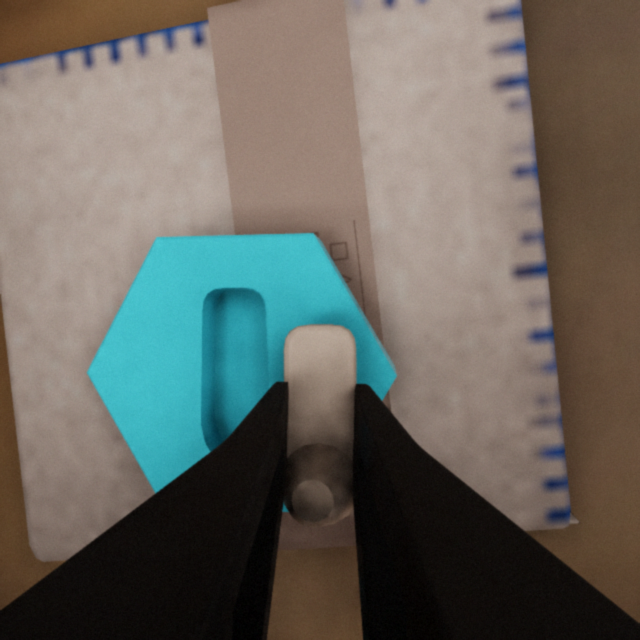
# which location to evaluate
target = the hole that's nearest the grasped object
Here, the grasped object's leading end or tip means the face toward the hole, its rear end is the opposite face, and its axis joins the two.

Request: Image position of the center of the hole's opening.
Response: (234, 374)

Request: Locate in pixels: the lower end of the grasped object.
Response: (322, 417)

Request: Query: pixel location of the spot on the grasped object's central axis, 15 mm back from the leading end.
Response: (314, 431)

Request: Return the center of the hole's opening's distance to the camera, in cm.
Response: 13.8 cm

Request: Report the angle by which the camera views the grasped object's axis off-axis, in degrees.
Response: 13 degrees

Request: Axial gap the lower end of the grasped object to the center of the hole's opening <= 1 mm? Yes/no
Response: no

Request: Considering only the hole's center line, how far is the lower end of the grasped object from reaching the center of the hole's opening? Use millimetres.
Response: 9.3 mm

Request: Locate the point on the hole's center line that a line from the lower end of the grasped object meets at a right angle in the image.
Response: (224, 380)

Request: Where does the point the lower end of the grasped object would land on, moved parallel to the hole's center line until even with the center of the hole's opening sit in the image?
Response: (326, 409)

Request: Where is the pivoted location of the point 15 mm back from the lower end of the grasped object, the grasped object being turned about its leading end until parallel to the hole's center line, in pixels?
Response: (314, 434)

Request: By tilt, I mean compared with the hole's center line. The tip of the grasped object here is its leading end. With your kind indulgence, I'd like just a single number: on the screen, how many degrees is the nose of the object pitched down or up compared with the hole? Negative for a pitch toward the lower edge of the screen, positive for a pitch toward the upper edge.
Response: -3°

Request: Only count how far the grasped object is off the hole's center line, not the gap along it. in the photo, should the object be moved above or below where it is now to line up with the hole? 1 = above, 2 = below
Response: 1

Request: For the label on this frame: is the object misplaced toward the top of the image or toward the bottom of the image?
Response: Bottom

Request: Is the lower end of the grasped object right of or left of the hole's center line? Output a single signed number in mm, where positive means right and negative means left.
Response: +25.3

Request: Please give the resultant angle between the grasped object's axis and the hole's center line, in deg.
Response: 3 degrees
